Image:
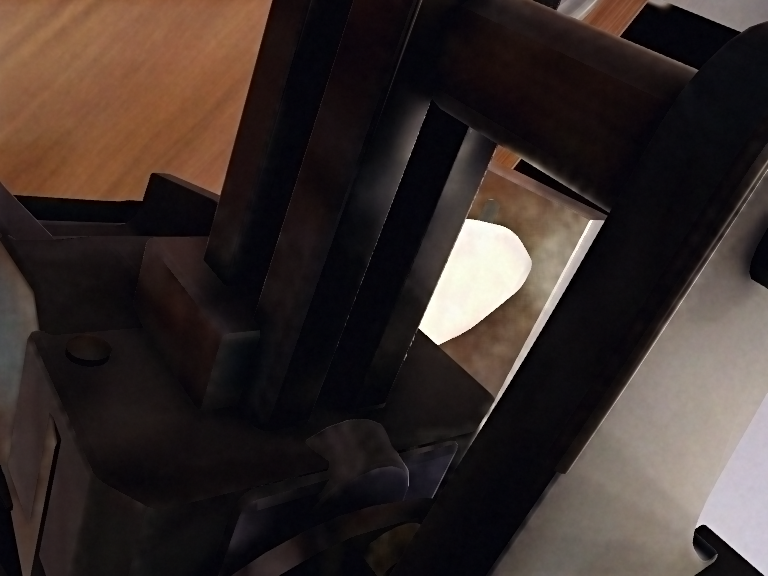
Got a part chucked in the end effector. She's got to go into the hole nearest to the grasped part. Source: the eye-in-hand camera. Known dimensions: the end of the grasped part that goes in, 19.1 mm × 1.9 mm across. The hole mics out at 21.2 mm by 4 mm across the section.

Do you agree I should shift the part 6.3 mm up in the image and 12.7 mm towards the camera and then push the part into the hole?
No. That move goes the wrong way. Tilt the part's rear end 12 degrees towards the camera, pivoting on its leading end. Roll it 18 degrees clockwise, as seen from its rear end. Shift the part 6.3 mm up in the image and 12.7 mm away from the camera. Then push it straight in.
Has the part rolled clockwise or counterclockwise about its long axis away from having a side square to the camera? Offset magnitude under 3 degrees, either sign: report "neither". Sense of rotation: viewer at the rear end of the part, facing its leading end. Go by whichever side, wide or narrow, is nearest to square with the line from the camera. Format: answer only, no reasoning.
Clockwise
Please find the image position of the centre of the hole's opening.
[475, 242]
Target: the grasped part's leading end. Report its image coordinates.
[529, 265]
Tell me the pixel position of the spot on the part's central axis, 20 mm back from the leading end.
[478, 274]
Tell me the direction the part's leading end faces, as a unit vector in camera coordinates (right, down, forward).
[0.66, -0.11, 0.75]
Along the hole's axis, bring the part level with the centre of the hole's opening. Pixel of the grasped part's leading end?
[530, 265]
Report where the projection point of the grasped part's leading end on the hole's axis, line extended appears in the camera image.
[473, 242]
